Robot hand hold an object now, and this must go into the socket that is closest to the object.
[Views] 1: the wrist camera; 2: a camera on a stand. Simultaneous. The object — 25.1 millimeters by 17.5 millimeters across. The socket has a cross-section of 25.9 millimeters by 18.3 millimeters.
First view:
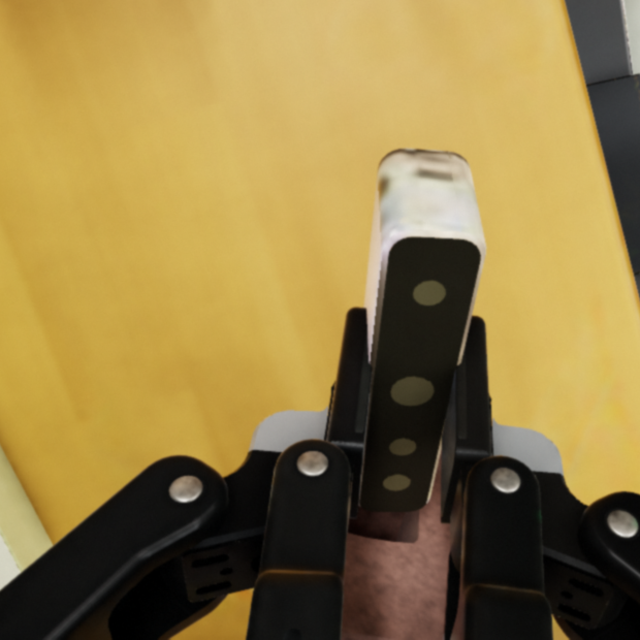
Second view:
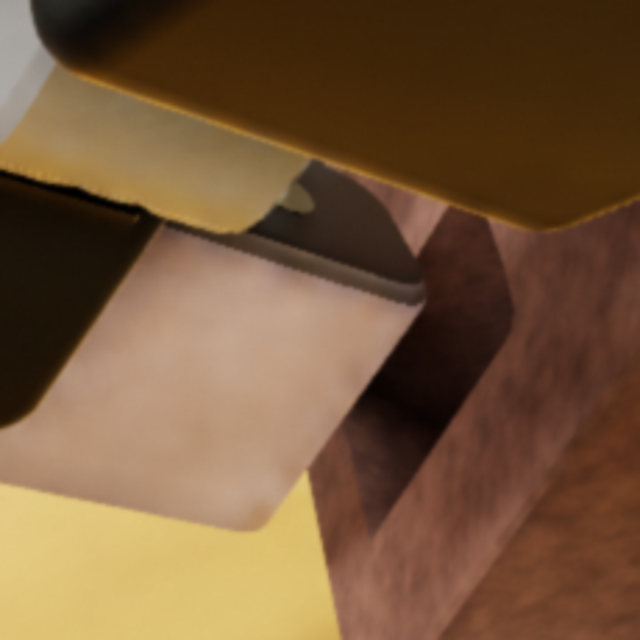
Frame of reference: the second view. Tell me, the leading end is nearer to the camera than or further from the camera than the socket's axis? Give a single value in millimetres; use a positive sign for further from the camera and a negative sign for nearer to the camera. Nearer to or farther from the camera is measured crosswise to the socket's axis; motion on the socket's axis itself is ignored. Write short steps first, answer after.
The second view: leading end at (333, 359), socket at (420, 355)
The first view: leading end at (388, 469), socket at (382, 496)
Let g be the gap along the axis, d the offset away from the second view's camera, and s the offset downward in the second view
s ≈ 2.0 mm
In the second view it looks 6.7 mm out along the axis: 0.9 g + 0.44 d = 6.7
In the first view it looks -0.5 mm across the axis (right is positive): 0.68 d - 0.74 s = -0.5
Solving: g = 6.7 mm, d = 1.4 mm
Answer: 1.4
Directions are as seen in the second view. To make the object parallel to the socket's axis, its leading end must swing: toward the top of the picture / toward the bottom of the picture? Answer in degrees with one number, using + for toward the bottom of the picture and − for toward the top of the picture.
-3
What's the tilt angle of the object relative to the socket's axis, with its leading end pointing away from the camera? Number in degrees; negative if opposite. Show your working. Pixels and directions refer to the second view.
Leading end at (333, 359)
10 mm back along its center line: (228, 328)
If it were straight, that would be at (217, 332)
The difference has a component of 7.5 px nearer to the camera
At about 4.47 px/mm, that's 7.5 / 4.47 = 1.7 mm
Its rear end leans asin(1.7 / 10) = 10° that way, so its leading end points further from the camera
Answer: 10
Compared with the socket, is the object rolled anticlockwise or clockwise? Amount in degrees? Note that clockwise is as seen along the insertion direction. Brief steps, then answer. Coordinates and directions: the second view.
Across its leading end, its midline runs from (256, 469) to (415, 243)
Matched to the socket, that would run from (252, 457) to (420, 254)
So it's rolled about 7° anticlockwise
Answer: anticlockwise, 7°
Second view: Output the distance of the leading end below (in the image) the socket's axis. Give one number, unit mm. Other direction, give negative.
2.0
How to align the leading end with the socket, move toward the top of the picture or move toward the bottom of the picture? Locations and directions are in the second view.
up
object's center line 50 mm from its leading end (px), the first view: (412, 319)
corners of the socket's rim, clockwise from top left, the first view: (350, 451), (420, 463), (418, 545), (339, 533)
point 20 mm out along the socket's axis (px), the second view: (189, 299)
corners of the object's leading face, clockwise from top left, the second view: (385, 191), (447, 298), (281, 530), (232, 413)
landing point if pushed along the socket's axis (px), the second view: (407, 376)
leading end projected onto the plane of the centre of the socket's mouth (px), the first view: (383, 488)
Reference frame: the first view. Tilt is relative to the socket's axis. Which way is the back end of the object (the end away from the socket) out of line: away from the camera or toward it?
Toward it
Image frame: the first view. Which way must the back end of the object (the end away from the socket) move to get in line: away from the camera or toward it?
Away from the camera
